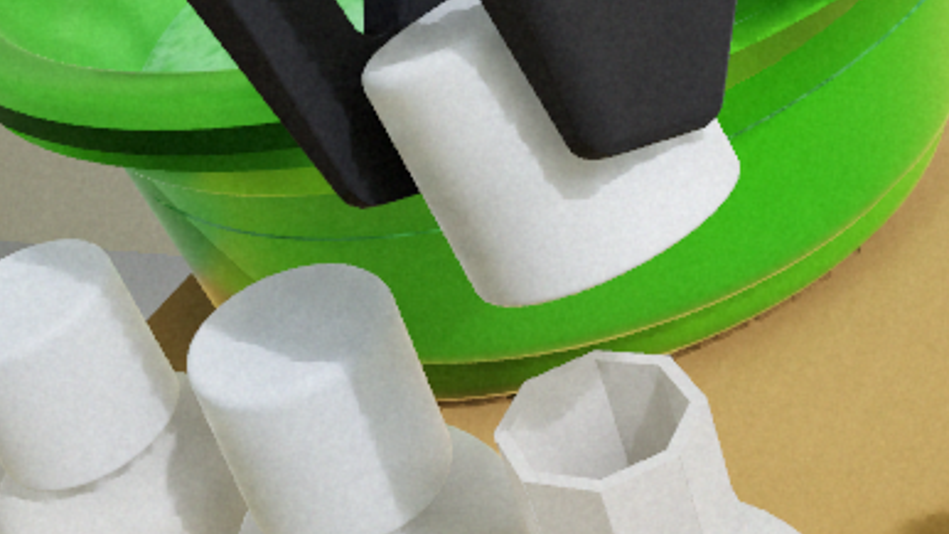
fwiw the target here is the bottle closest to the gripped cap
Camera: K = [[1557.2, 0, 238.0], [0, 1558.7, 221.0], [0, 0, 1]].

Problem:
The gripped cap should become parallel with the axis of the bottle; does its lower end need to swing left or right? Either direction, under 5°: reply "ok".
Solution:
Left
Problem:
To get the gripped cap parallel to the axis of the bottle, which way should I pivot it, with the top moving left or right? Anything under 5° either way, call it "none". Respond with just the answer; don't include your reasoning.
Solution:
Right
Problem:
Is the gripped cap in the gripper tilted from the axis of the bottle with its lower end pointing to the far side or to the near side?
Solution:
Near side
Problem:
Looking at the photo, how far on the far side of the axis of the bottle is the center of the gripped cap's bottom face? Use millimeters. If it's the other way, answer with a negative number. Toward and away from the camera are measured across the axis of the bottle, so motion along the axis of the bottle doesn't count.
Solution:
0.9
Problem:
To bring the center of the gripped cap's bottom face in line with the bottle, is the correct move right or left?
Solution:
Left
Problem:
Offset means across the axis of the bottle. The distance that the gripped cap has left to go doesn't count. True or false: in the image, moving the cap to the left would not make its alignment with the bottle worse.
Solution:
True
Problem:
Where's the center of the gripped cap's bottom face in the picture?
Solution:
(605, 228)
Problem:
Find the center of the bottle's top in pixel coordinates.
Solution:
(596, 417)
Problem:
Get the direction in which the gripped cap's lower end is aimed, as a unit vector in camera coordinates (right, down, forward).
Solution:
[0.51, 0.84, 0.20]
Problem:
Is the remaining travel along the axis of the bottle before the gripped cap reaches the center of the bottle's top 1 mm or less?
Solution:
No
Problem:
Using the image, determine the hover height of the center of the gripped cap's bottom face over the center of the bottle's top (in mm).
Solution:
19.4 mm
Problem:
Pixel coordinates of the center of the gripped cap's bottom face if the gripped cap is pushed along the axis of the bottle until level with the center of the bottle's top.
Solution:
(654, 394)
